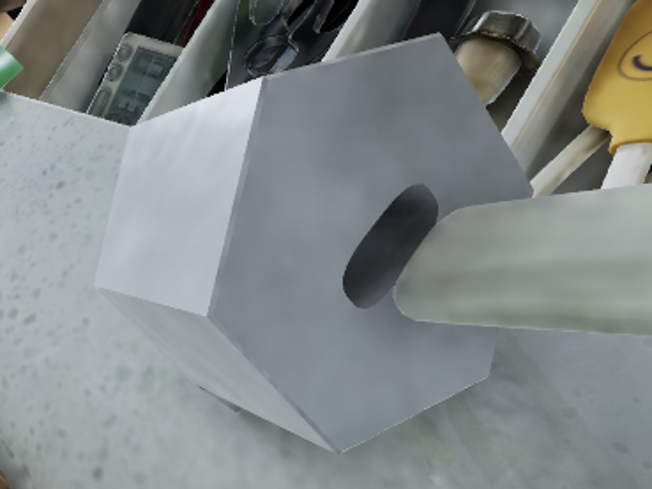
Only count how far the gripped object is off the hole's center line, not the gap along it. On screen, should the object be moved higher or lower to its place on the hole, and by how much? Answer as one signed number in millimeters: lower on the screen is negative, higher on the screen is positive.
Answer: +2.2 mm
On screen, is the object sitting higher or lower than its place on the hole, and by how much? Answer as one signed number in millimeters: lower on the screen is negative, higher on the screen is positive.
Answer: -2.2 mm
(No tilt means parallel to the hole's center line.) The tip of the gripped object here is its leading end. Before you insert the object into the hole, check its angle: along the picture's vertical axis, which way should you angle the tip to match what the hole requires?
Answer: Up
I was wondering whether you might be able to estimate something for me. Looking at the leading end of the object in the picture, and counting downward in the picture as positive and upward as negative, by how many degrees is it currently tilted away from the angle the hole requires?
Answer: +5°
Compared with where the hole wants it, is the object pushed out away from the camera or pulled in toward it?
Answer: Pulled in
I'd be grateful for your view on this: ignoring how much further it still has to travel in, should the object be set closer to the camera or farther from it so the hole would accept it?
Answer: farther
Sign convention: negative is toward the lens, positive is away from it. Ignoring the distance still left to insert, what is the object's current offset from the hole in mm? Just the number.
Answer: -2.5
